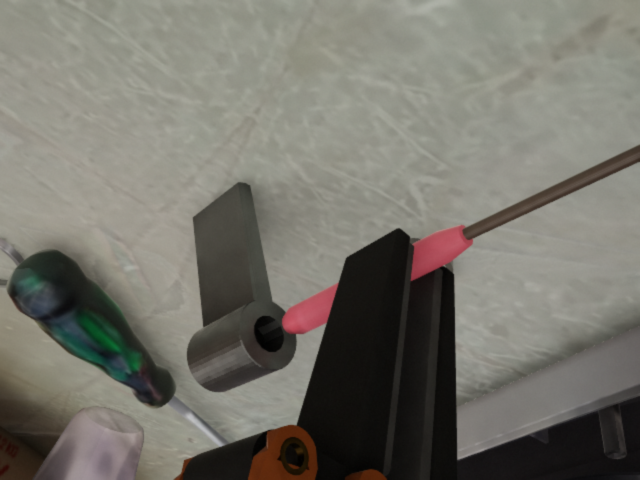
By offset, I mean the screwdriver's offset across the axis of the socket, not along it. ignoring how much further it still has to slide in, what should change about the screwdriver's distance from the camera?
make it closer
